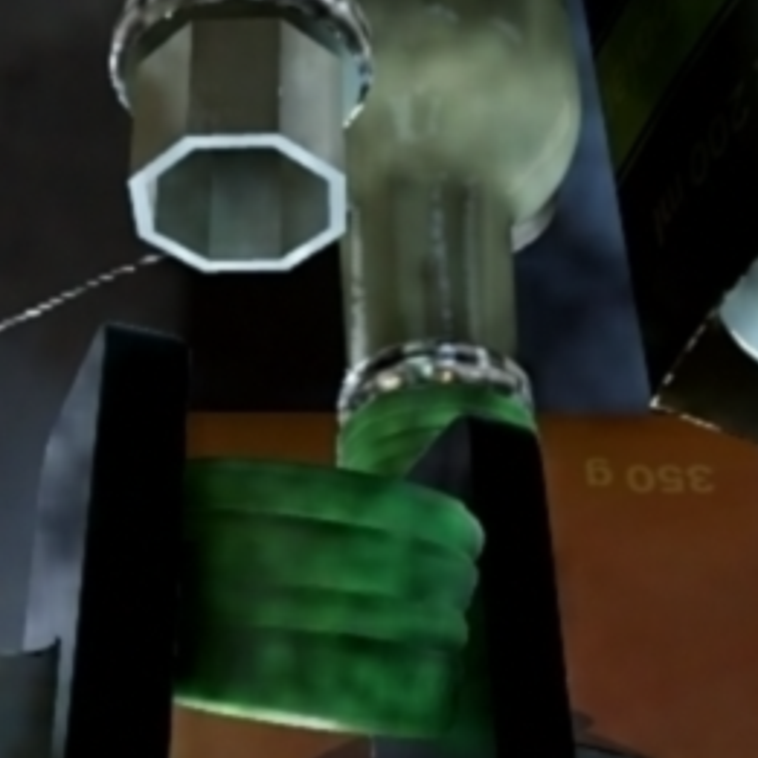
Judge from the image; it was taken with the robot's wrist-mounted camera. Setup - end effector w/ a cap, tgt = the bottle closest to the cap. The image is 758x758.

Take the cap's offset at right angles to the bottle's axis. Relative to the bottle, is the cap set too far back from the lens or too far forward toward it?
Too far forward toward the lens, 4.8 mm.
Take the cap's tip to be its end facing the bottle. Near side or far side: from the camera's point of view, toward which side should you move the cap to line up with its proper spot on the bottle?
Far side
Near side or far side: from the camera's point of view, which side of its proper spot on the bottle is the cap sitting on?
Near side
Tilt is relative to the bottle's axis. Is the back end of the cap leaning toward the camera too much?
No
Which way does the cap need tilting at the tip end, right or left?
Left
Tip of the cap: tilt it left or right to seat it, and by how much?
Left by 8°
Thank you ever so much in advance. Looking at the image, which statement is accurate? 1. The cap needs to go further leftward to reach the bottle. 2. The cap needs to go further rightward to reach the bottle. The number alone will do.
1
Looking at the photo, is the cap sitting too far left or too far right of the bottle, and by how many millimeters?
Too far right, 6.6 mm
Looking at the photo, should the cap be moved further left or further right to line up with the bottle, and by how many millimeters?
Further left, 6.6 mm
